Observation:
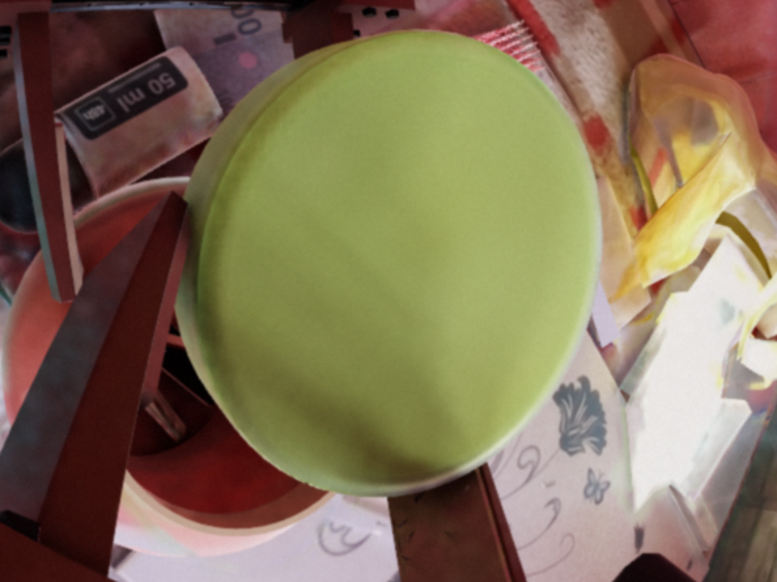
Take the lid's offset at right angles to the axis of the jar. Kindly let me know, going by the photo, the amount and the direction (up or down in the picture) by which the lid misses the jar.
Up, 26.2 mm
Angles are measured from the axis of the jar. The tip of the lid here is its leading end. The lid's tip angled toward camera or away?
away
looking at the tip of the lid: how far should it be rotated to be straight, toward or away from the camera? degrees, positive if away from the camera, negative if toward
-3°
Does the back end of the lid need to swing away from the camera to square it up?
Yes
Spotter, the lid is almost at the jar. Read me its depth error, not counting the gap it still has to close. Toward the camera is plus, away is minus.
-9.5 mm
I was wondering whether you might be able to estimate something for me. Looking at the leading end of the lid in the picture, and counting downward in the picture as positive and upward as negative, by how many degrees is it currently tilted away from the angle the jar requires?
-16°
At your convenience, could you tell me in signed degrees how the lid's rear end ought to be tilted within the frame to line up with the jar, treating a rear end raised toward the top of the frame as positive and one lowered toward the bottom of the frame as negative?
+16°
